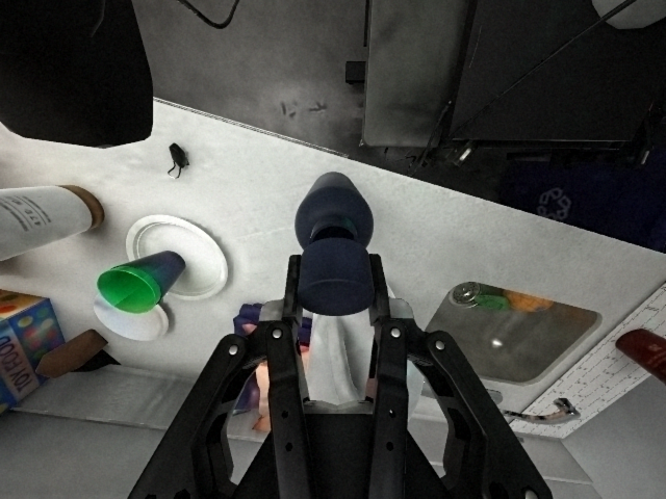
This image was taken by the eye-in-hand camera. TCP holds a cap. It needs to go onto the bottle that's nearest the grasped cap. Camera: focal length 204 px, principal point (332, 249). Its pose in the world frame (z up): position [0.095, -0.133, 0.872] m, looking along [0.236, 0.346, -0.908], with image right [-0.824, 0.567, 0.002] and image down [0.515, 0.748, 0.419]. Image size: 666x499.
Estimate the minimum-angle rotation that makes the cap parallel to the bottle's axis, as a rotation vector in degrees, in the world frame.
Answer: [20, -14, 0]
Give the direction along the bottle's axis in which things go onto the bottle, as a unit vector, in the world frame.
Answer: [0.00, 0.00, -1.00]
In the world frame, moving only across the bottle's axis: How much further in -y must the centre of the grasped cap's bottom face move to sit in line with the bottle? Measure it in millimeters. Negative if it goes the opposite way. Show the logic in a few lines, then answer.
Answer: Move right ≈ -0.3 mm, along [-0.84, 0.55, 0.00]
Move away from the camera ≈ -0.1 mm, along [0.55, 0.84, 0.00]
y: -0.3 × 0.55 + -0.1 × 0.84 = -0.2 mm
Answer: 0.2
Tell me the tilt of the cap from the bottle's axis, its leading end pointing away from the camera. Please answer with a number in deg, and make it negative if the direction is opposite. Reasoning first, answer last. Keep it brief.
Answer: If it were straight, the cap would be seen about 28° from end-on
It's seen about 53° from end-on
Its tail end leans 53 - 28 = 25° away from the camera, so its leading end points towards the camera
Answer: -25
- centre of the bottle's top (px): (334, 247)
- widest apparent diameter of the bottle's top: 52 px
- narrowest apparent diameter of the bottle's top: 47 px
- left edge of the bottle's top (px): (308, 248)
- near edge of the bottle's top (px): (333, 222)
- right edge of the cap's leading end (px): (369, 259)
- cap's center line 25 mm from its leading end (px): (335, 296)
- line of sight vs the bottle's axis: 24°
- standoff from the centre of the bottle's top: 17.9 mm
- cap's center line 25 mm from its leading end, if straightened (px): (335, 282)
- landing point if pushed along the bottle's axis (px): (335, 248)
